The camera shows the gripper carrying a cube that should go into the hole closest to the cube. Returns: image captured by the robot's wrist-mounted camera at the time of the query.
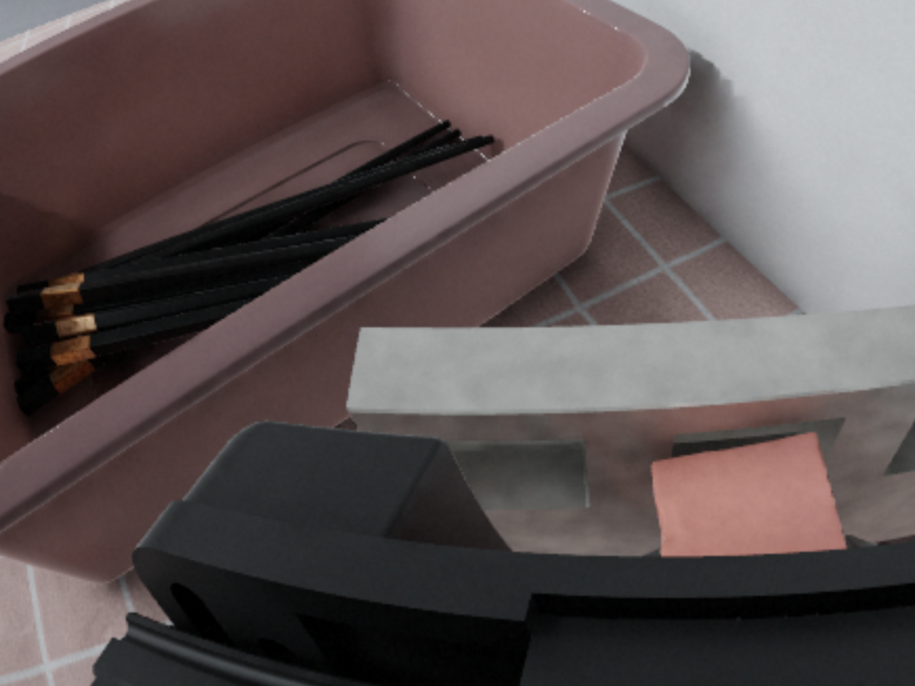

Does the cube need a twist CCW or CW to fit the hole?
It needs a 13° twist CW.
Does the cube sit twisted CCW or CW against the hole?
It sits twisted 13° CCW.
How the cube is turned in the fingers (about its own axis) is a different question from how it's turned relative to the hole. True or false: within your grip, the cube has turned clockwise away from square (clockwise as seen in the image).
False
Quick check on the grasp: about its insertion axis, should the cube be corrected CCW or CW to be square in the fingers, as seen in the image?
CW
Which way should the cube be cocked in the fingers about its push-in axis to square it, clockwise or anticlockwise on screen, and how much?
clockwise, 3°
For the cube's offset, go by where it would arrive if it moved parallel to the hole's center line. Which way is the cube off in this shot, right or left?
It's off to the left.
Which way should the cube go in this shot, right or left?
It should go right.
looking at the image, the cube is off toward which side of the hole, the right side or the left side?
the left side
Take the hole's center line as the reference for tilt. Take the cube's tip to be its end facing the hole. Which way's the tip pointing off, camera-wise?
Away from the camera.
